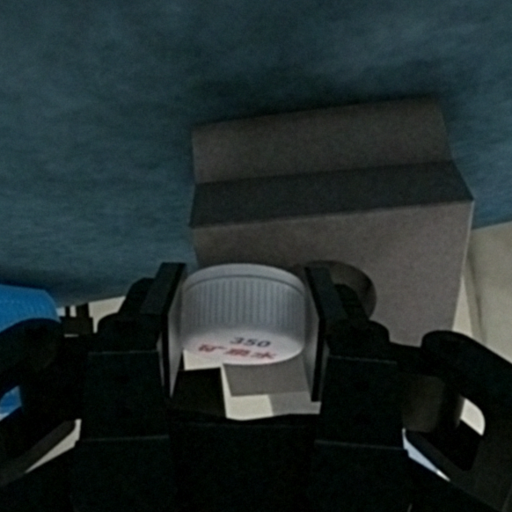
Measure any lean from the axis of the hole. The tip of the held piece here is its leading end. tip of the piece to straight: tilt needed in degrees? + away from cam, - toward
+23°
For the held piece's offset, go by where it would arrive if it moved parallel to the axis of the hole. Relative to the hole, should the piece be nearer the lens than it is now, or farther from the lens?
Farther
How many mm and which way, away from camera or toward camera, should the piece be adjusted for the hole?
24.0 mm away from the camera.
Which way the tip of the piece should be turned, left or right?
It should be turned to the left.
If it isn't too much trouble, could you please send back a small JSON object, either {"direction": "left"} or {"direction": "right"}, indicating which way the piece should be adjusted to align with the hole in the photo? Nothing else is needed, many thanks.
{"direction": "right"}
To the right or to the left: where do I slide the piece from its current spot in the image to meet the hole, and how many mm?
To the right, 21.5 mm
